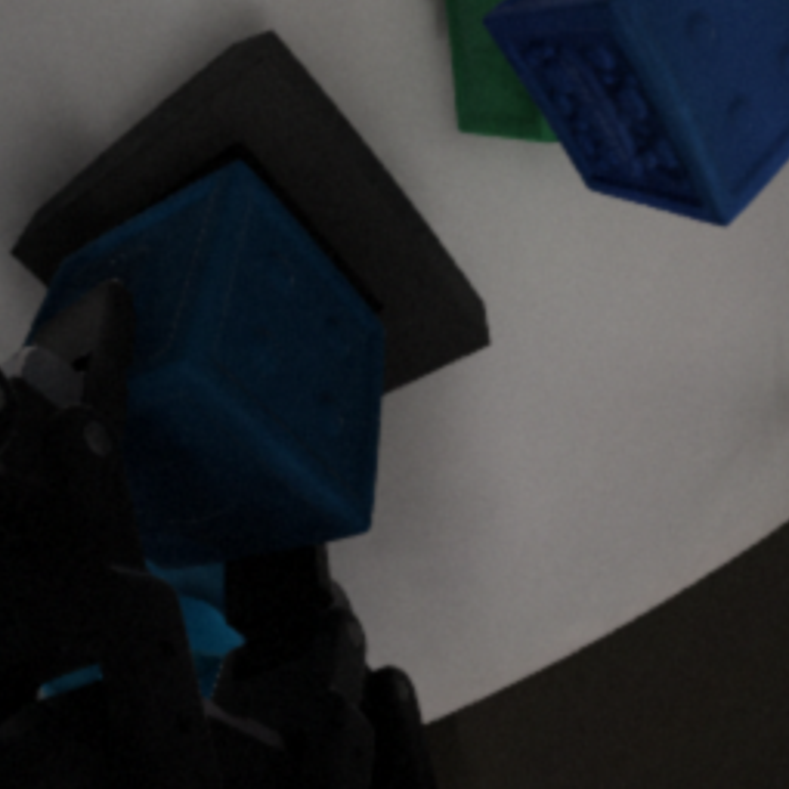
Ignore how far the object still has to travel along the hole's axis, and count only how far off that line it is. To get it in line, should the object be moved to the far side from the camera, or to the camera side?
To the far side from the camera, 7 mm.
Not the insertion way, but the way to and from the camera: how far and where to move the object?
7 mm farther from the camera
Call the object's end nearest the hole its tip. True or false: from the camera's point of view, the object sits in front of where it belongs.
True
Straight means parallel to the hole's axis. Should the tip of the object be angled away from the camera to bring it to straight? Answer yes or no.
yes
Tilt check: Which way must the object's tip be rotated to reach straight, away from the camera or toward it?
The tip must be rotated 8° away from the camera.
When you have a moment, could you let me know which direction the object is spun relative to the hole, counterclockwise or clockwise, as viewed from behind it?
Clockwise
